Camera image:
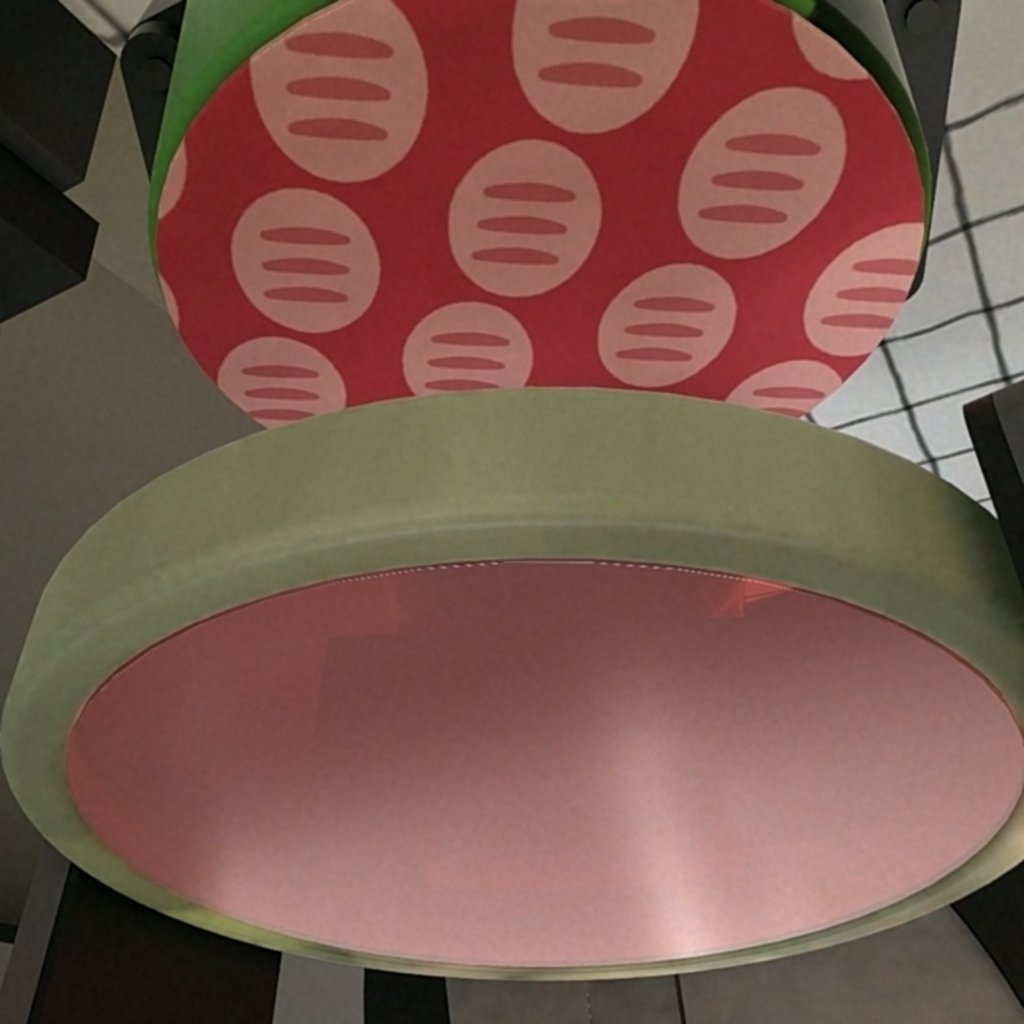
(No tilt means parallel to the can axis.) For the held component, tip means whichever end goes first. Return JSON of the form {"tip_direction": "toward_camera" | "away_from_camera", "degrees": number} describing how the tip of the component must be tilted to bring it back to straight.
{"tip_direction": "toward_camera", "degrees": 8}
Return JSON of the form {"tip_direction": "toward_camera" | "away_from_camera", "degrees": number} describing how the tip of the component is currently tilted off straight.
{"tip_direction": "away_from_camera", "degrees": 8}
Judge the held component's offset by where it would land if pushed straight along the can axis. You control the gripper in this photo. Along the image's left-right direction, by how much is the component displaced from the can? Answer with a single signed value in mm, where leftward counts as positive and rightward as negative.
+1.0 mm
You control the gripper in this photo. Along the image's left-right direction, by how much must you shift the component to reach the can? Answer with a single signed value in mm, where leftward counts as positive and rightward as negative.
-1.0 mm
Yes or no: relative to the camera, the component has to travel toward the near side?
Yes
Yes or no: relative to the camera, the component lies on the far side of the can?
Yes
